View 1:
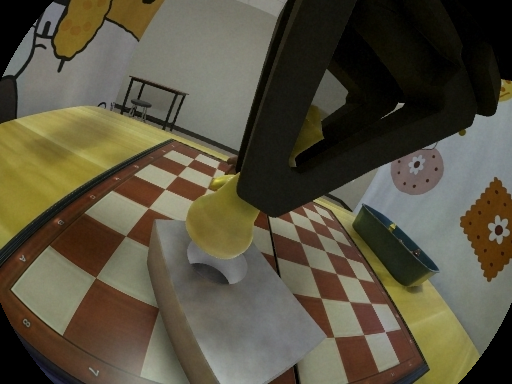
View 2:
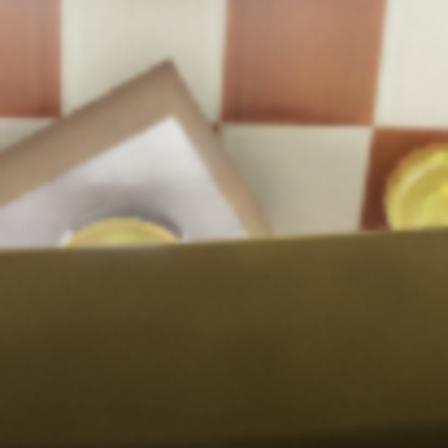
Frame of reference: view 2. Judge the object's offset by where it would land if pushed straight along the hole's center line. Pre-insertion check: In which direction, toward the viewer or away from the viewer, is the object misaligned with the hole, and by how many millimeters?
Toward the viewer, 6 mm
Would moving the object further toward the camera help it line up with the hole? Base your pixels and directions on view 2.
No
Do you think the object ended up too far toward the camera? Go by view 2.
Yes
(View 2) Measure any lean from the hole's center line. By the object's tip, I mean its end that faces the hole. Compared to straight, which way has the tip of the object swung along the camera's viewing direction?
Toward the camera
